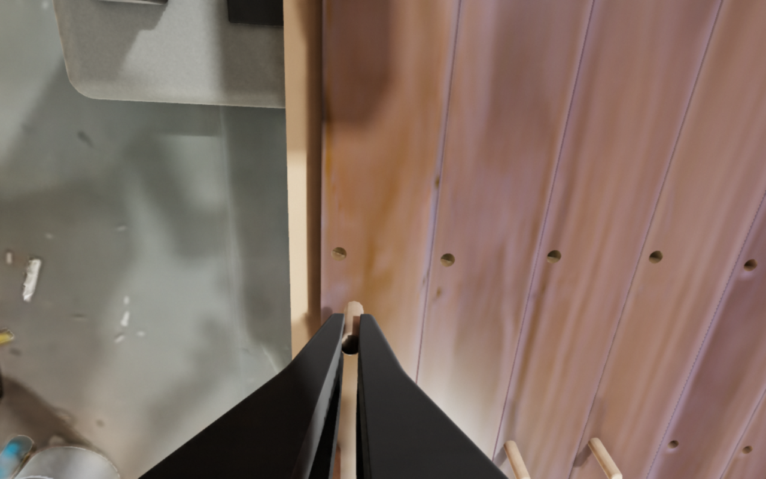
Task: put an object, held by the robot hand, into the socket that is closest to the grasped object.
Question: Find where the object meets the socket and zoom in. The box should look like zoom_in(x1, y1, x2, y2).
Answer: zoom_in(270, 200, 510, 440)
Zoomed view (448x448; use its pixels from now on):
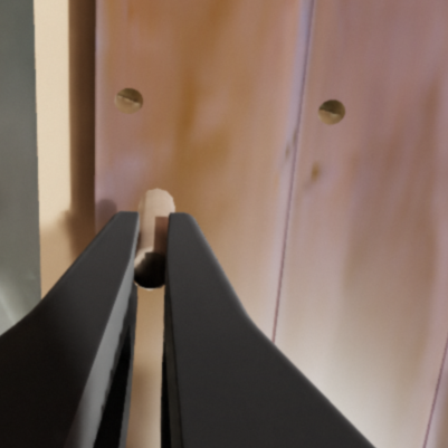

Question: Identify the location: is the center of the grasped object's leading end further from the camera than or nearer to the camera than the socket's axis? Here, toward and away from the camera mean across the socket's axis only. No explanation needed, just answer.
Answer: further

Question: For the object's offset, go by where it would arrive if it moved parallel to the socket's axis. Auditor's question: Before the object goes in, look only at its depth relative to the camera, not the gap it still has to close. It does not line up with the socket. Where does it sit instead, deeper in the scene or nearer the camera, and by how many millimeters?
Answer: Deeper in the scene, 3 mm

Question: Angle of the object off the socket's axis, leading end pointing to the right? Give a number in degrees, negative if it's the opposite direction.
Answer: +3

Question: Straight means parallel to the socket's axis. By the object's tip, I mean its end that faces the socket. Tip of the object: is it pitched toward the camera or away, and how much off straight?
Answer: Away, 17°

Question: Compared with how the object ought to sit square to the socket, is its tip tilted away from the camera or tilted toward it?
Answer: Away from the camera

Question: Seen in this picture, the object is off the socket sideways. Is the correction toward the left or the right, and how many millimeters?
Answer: Toward the left, 5 mm

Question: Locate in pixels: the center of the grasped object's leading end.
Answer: [156, 204]

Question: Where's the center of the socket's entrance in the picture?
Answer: [128, 101]

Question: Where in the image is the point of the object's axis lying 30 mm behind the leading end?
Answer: [150, 270]

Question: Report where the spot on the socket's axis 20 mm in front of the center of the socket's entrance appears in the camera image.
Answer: [127, 152]

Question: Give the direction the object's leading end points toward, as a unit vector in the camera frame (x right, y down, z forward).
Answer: [-0.04, -0.11, 0.99]

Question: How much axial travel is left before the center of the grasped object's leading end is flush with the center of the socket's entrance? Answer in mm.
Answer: 31 mm
